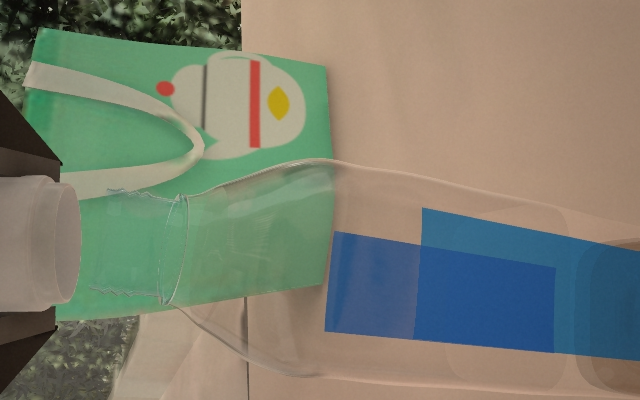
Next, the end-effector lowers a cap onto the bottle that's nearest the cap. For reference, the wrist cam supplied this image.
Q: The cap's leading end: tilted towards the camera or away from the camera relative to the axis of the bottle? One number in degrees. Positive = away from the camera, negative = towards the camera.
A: -13

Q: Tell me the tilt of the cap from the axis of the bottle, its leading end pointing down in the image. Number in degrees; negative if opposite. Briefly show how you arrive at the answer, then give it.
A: Leading end at (69, 242)
10 mm back along its center line: (24, 242)
If it were straight, that would be at (23, 236)
The difference has a component of 6.5 px down in the image
At about 4.25 px/mm, that's 6.5 / 4.25 = 1.5 mm
Its tail end leans asin(1.5 / 10) = 9° that way, so its leading end points up in the image
Answer: -9

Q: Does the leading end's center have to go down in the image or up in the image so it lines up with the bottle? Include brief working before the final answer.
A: Leading end at (69, 242), bottle at (107, 239)
Gap along the axis ≈ 8.6 mm
Pushed straight on, it lands at (105, 247)
Its miss has a component of 8.3 px down in the image
Scale that way ≈ 4.06 px/mm
Offset = 8.3 / 4.06 = 2.0 mm
Answer: up

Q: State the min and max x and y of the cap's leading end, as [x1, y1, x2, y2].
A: [53, 182, 81, 303]

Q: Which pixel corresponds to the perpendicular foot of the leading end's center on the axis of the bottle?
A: (70, 234)
